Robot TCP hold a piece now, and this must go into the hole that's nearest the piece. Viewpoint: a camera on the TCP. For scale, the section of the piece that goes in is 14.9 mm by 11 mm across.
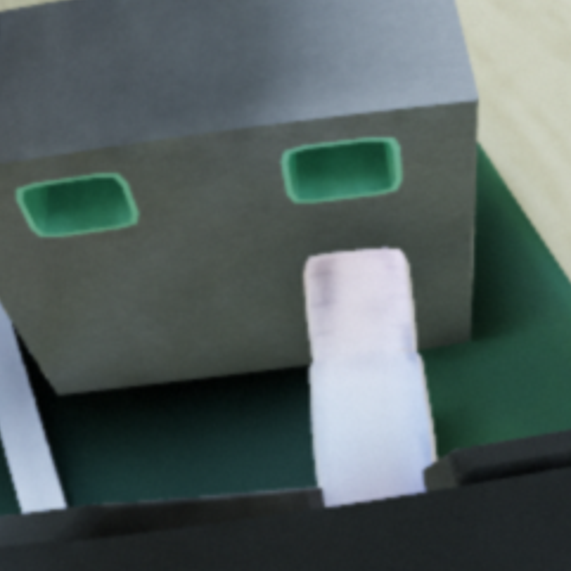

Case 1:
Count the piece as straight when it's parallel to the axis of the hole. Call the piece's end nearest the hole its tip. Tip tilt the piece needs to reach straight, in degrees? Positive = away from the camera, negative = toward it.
-5.5°
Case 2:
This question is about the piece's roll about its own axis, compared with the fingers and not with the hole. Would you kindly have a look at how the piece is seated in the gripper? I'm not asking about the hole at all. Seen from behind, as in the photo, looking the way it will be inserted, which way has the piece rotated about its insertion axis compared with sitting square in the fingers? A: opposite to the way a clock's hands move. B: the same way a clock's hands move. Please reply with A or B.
B
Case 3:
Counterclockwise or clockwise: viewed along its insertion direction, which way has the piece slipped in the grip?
It has slipped clockwise in the grip.
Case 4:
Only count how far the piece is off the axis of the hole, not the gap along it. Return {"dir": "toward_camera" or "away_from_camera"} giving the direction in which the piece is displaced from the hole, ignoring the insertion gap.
{"dir": "away_from_camera"}
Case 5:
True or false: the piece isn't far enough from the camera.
False
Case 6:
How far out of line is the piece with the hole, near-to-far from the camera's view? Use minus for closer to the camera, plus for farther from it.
+4 mm
